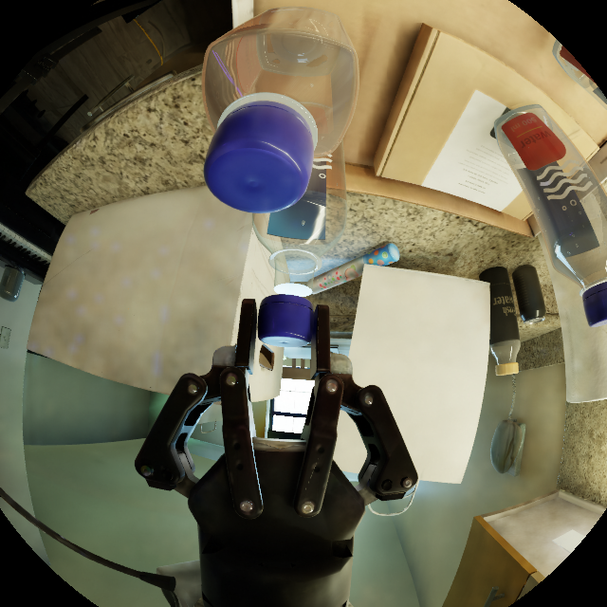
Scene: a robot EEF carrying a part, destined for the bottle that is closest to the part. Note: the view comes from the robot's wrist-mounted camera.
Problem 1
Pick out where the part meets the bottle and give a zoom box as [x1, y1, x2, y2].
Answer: [230, 250, 340, 360]
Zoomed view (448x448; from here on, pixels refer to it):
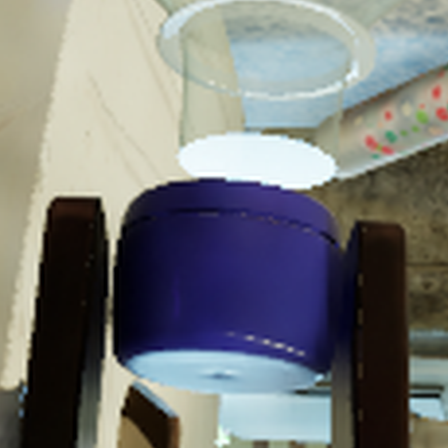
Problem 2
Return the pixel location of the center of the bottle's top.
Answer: (256, 165)
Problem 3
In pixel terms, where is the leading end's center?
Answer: (232, 219)
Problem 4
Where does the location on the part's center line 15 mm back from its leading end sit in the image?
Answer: (224, 323)
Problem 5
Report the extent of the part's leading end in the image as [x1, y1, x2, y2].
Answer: [124, 175, 341, 256]
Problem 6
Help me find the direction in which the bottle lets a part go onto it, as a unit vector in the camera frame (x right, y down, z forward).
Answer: [0.06, -0.95, 0.31]
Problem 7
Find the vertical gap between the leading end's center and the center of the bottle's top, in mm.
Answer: 9.7
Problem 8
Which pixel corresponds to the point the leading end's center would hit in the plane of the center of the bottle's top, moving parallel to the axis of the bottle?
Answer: (237, 155)
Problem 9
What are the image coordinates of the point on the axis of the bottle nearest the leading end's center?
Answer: (252, 228)
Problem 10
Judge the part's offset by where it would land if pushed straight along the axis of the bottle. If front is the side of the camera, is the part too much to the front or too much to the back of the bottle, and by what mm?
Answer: Too much to the front, 3.2 mm.
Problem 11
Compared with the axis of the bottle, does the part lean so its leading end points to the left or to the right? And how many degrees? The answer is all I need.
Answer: 0°
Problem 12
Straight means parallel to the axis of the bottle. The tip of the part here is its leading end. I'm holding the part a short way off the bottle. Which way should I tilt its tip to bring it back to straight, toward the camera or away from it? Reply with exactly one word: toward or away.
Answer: toward
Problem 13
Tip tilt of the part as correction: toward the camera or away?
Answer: As correction, the tip should be tilted 4° toward the camera.
